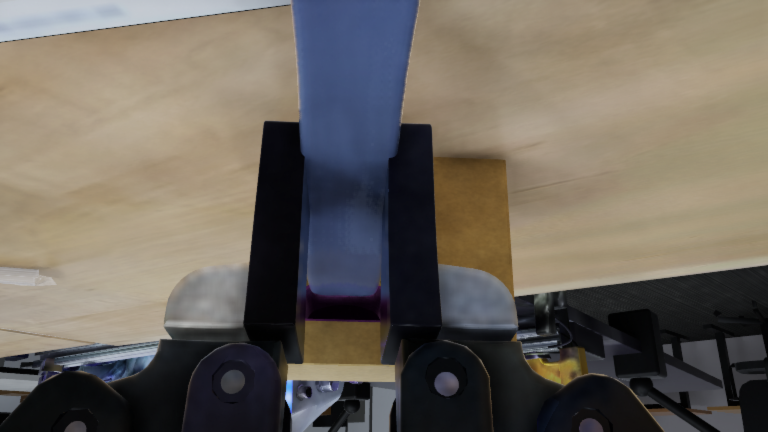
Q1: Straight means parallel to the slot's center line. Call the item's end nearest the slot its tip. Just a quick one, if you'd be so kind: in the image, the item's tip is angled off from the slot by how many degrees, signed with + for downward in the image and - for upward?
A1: +7°
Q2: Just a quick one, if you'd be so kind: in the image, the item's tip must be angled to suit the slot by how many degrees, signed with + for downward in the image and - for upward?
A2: -7°
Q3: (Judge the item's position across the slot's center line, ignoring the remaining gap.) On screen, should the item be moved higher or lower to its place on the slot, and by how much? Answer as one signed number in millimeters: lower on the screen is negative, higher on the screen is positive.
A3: -1.6 mm
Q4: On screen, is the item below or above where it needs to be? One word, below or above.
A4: above
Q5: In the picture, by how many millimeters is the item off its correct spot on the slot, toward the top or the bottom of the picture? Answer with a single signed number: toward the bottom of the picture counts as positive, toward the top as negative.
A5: -1.6 mm
